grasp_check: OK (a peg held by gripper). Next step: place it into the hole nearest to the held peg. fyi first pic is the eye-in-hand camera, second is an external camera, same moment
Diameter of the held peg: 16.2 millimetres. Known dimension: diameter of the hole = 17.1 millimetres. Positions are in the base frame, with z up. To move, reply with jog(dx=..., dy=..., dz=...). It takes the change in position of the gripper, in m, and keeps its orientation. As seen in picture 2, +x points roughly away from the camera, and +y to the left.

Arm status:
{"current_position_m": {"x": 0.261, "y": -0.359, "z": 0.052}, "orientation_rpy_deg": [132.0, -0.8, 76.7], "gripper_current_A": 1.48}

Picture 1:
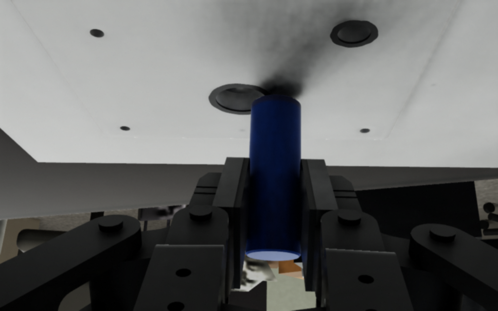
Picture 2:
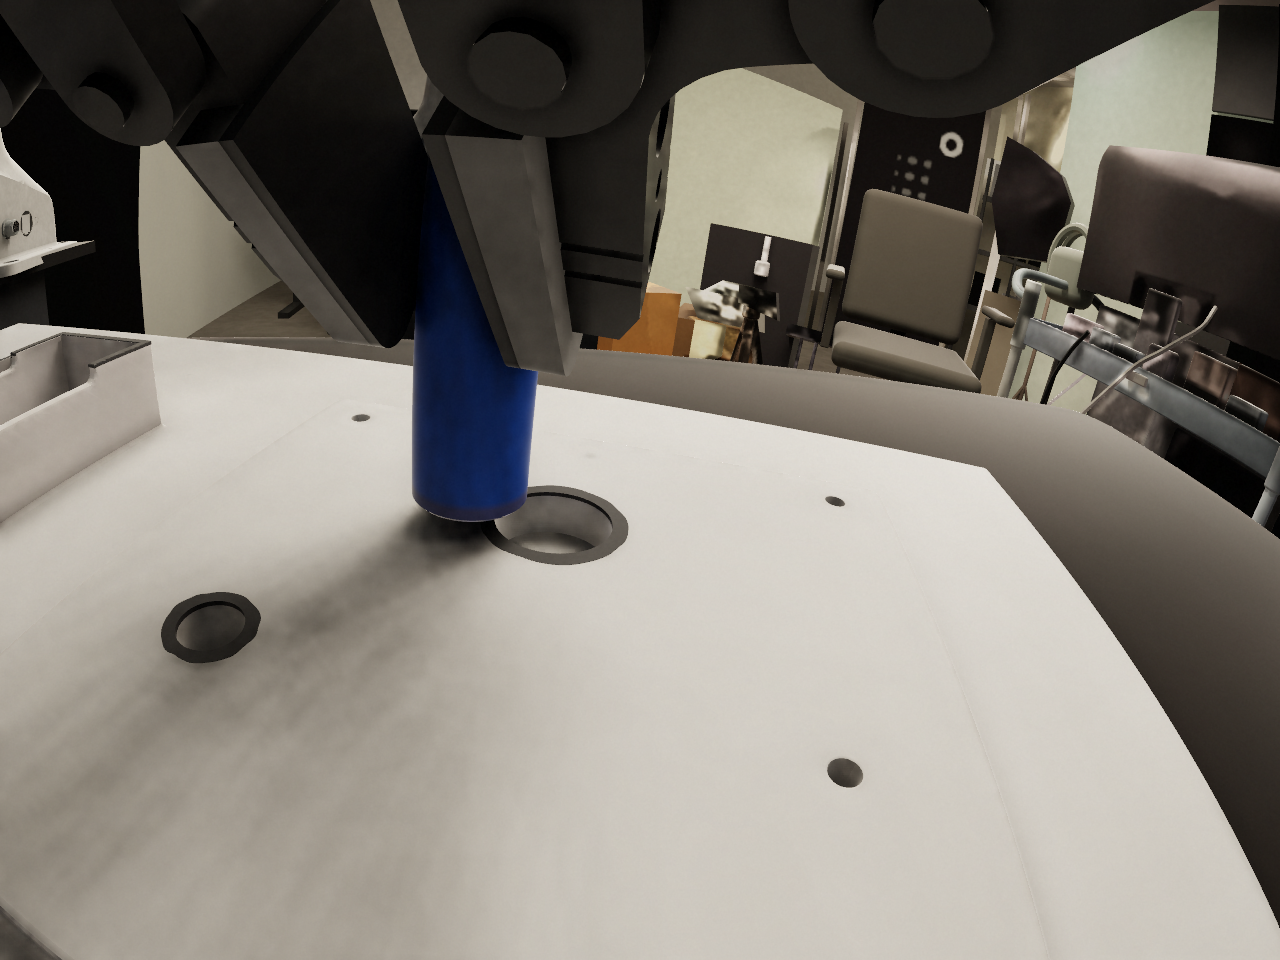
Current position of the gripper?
{"x": 0.261, "y": -0.359, "z": 0.052}
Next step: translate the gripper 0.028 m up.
jog(dx=0.000, dy=0.000, dz=0.028)
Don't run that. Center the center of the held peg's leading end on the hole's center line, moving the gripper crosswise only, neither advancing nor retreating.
jog(dx=0.001, dy=-0.012, dz=0.000)
